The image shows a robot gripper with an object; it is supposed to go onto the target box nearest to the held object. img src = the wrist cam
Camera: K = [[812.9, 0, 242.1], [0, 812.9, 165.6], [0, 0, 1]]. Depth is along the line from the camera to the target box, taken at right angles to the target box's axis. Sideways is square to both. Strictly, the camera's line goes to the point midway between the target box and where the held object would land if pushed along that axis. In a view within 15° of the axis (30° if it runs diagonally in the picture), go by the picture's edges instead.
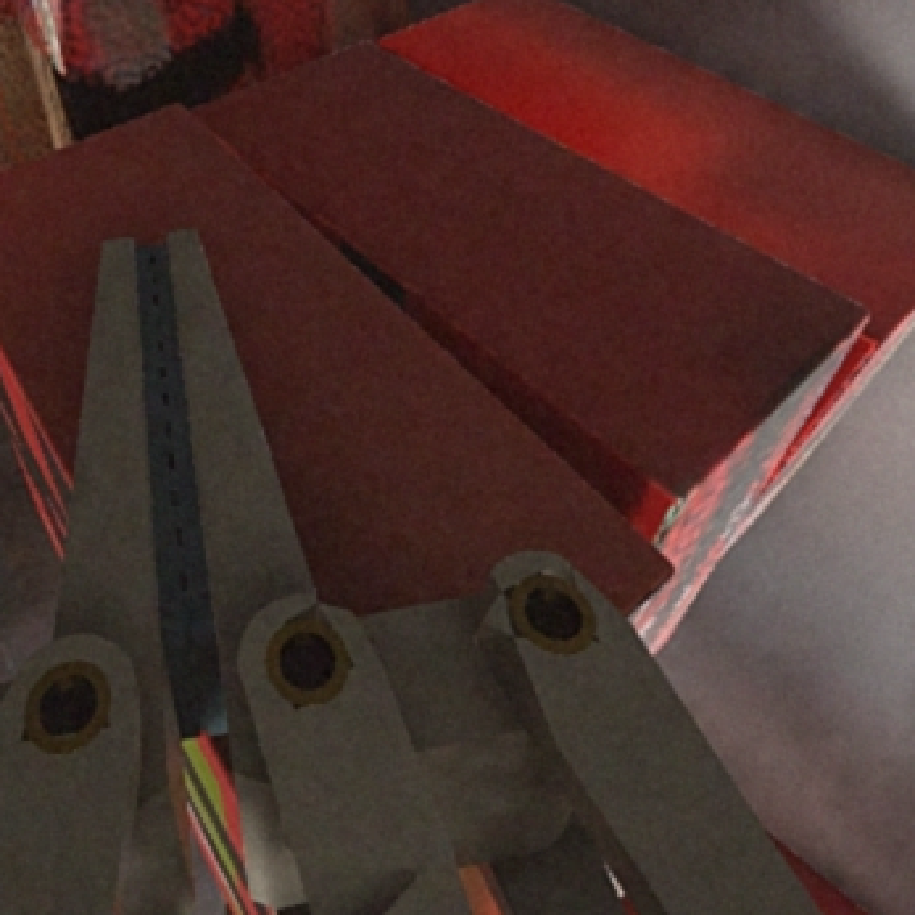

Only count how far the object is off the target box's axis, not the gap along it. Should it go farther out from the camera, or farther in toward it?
Farther out from the camera, 5.9 mm.
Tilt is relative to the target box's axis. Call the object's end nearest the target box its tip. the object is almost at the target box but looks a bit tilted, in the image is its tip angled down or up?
its tip is angled down.
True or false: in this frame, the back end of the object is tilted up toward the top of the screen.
True
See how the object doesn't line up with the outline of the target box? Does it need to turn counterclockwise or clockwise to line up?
counterclockwise
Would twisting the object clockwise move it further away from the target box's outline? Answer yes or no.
Yes
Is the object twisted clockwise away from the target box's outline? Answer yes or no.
Yes
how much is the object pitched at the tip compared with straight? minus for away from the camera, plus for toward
+3°
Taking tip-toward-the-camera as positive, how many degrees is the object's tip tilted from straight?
3 degrees
